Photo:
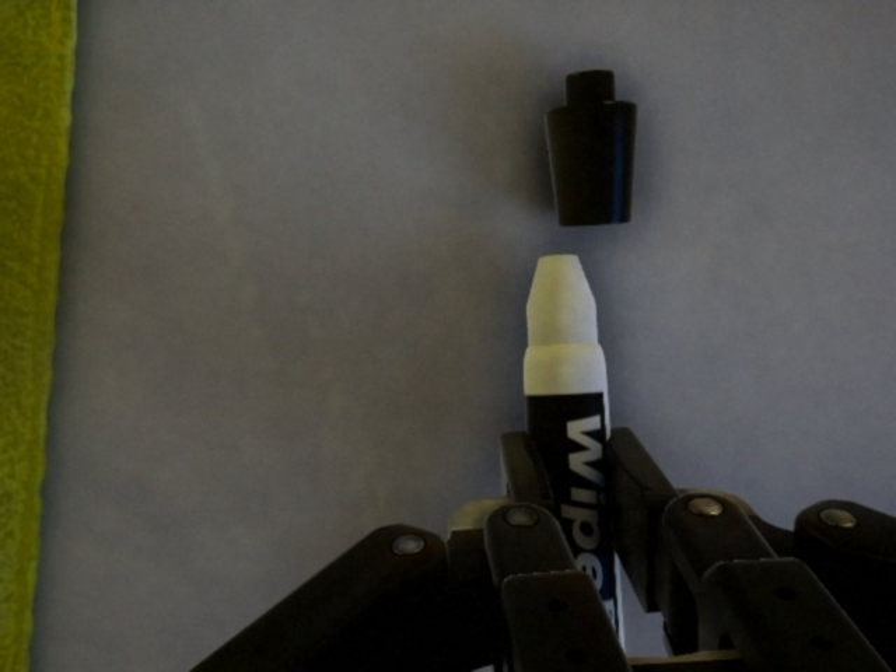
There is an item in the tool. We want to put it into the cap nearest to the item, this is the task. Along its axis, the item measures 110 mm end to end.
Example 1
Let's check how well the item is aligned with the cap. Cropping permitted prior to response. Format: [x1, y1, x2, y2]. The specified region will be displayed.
[390, 200, 680, 490]
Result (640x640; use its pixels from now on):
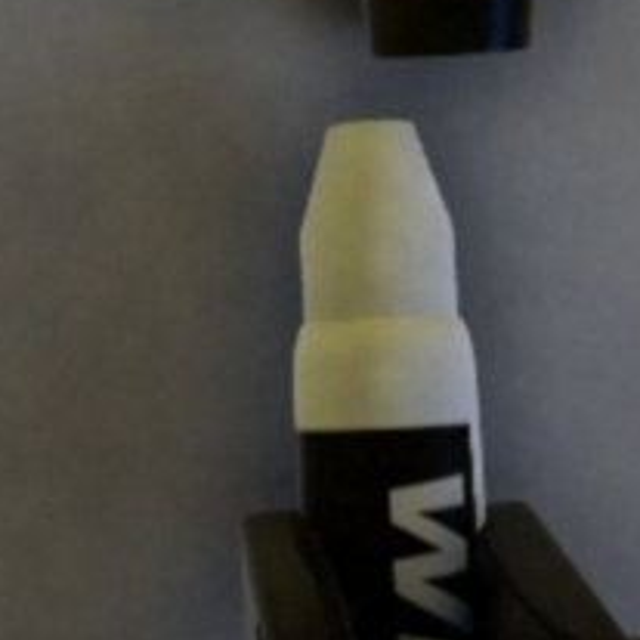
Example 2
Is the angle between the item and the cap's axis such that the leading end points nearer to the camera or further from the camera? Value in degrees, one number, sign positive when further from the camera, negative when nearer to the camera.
12
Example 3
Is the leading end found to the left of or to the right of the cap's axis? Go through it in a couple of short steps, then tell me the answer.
Leading end at (369, 126), cap at (449, 49)
Gap along the axis ≈ 6.8 mm
Pushed straight in, it lands at (367, 55)
Its miss has a component of 83.0 px to the left
Scale that way ≈ 10.65 px/mm
Offset = 83.0 / 10.65 = 7.8 mm
So: left
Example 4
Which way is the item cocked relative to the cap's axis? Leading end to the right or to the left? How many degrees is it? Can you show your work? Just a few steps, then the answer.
Leading end at (369, 126)
30 mm back along its center line: (386, 440)
If it were straight, that would be at (381, 431)
The difference has a component of 6.2 px to the right
At about 10.45 px/mm, that's 6.2 / 10.45 = 0.6 mm
Its rear end leans asin(0.6 / 30) = 1° that way, so its leading end points to the left
So: left, 1°
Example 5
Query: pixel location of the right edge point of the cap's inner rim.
(528, 44)
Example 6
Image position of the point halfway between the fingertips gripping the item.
(385, 597)
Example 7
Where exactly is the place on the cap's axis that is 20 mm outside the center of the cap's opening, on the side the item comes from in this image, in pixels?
(456, 256)
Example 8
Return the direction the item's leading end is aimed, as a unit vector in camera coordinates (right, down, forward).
[-0.05, -1.00, 0.05]
